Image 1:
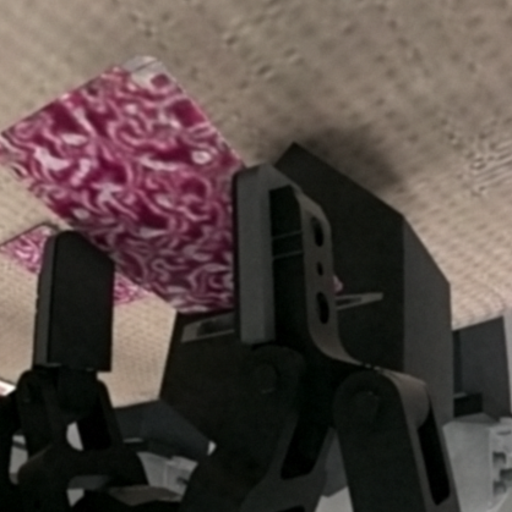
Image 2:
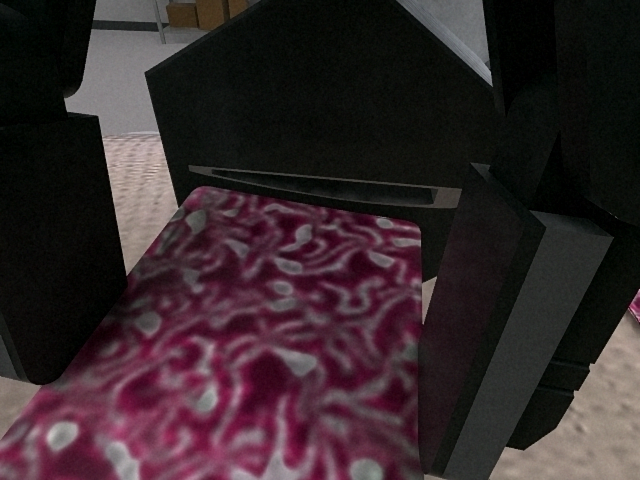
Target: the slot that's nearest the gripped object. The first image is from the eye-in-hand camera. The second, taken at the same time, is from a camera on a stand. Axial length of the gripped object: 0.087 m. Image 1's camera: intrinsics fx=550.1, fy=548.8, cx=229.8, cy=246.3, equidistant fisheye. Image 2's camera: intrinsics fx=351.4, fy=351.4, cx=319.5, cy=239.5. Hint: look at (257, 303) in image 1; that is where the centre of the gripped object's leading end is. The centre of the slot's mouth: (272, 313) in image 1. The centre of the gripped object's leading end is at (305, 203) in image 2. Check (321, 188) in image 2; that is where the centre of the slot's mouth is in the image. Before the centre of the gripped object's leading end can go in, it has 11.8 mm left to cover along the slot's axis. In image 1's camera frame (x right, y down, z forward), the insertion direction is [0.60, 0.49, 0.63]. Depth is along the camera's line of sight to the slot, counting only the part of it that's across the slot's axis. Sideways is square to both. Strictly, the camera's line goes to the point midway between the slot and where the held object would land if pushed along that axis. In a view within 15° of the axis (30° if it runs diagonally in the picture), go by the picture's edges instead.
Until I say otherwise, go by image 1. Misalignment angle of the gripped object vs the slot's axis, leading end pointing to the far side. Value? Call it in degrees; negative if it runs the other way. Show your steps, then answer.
If it were straight, the gripped object would be seen about 45° from end-on
It's seen about 44° from end-on
Its back end leans 45 - 44 = 1° to the near side, so its leading end points to the far side
So: 1

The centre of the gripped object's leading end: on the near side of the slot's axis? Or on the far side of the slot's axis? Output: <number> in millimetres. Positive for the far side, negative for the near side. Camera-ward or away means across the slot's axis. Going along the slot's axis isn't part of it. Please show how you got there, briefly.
Image 1: leading end at (257, 303), slot at (272, 313)
Image 2: leading end at (305, 203), slot at (321, 188)
Let g be the gap along the axis, d the offset away from image 1's camera, and s the offset downward in image 1
s ≈ 0.3 mm
In image 1 it looks 5.4 mm out along the axis: 0.68 g + 0.73 d = 5.4
In image 2 it looks -3.0 mm across the axis (right is positive): 0.86 d + 0.51 s = -3.0
Solving: g = 11.9 mm, d = -3.7 mm
So: -3.7
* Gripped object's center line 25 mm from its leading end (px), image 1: (211, 259)
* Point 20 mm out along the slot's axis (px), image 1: (235, 285)
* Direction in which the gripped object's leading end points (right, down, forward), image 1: [0.54, 0.55, 0.64]
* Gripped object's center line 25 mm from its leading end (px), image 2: (278, 277)
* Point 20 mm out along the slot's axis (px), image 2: (310, 233)
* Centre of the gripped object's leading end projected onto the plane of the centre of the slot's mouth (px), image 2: (312, 179)
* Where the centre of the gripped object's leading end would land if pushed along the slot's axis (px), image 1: (278, 318)

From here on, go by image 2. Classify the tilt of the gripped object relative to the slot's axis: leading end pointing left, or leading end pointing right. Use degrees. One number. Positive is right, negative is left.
3

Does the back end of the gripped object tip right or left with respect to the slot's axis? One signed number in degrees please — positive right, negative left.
-3

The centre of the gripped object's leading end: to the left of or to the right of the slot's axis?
Left
